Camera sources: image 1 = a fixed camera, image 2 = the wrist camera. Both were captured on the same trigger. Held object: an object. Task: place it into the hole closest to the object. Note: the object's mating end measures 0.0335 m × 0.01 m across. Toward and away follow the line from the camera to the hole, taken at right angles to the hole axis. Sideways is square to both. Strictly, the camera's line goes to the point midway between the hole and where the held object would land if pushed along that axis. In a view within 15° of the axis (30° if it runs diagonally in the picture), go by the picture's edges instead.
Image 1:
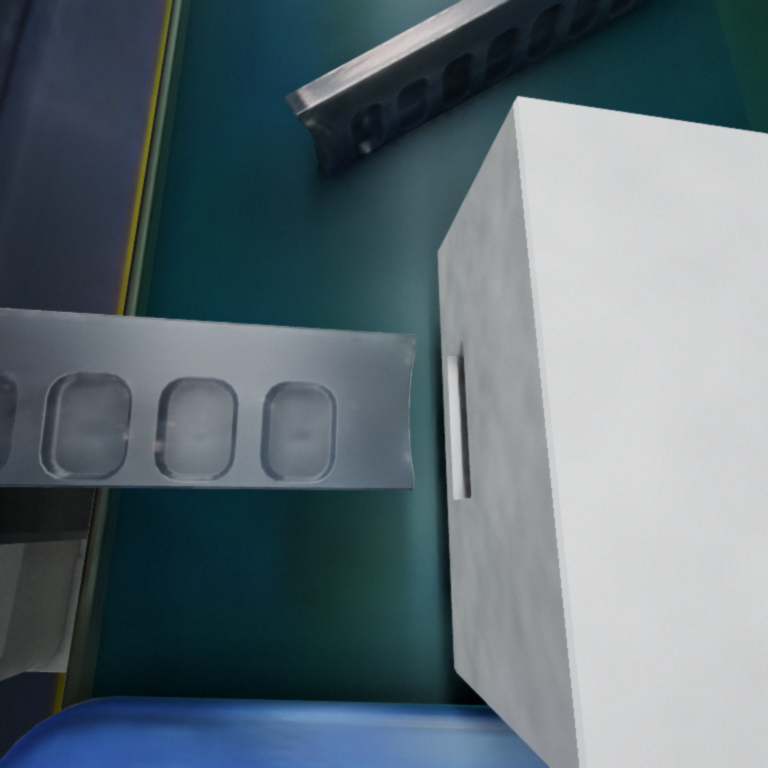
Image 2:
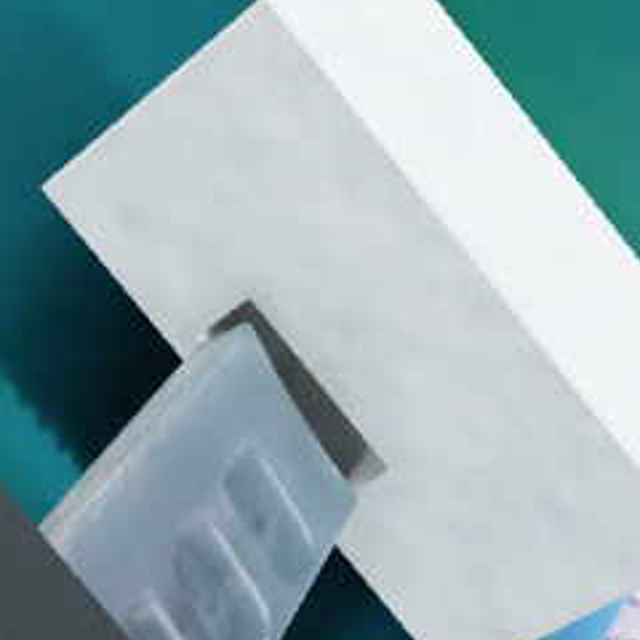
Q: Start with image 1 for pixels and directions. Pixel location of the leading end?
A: (410, 412)

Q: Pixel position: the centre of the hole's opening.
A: (458, 420)

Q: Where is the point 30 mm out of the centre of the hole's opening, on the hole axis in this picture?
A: (329, 416)

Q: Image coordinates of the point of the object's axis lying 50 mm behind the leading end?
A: (174, 403)

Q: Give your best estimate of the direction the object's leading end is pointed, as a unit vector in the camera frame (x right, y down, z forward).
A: [0.99, 0.04, 0.16]

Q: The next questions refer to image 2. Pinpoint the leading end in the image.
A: (279, 422)

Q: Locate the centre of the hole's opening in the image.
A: (292, 402)

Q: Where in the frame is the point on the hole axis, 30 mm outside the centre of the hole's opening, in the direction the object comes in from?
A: (229, 492)

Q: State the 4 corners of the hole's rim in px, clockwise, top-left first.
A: (196, 336), (249, 297), (389, 469), (334, 503)

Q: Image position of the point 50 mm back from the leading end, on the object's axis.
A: (157, 594)

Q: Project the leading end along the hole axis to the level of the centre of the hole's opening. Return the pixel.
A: (303, 389)

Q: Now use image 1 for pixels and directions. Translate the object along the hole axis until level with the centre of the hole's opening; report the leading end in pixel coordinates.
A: (462, 413)

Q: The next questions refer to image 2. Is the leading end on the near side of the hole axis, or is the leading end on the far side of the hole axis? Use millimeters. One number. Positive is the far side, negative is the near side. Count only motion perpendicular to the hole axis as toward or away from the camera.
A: -3.2

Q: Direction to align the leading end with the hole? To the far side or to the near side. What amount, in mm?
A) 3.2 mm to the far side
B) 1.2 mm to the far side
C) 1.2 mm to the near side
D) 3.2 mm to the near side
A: A

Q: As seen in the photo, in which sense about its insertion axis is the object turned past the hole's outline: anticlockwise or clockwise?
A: clockwise

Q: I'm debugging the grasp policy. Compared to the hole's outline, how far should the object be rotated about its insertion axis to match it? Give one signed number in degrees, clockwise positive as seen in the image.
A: -8.5°

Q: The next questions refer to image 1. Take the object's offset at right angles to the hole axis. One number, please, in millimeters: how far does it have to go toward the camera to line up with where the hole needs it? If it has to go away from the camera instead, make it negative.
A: -2.8 mm

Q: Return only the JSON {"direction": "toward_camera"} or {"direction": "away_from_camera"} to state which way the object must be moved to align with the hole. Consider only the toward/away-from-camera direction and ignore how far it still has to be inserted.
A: {"direction": "away_from_camera"}

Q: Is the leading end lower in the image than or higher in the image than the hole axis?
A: Higher

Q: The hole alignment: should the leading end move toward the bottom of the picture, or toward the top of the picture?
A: Down
